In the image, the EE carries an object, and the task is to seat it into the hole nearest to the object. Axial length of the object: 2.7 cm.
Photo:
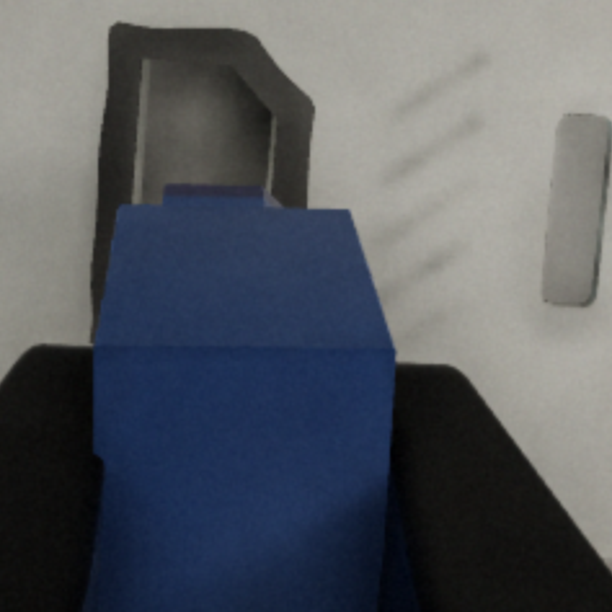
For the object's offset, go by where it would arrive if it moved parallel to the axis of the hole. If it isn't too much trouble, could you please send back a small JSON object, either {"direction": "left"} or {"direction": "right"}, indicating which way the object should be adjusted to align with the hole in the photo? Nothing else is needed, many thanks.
{"direction": "left"}
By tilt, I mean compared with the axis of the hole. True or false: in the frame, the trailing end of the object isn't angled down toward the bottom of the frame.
False
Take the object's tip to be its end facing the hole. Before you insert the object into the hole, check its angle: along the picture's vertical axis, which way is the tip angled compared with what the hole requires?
Up
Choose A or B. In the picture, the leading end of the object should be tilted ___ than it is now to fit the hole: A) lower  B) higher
A
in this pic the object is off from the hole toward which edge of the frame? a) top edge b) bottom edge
b
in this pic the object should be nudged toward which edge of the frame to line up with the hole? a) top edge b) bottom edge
a
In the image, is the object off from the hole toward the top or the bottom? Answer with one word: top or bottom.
bottom
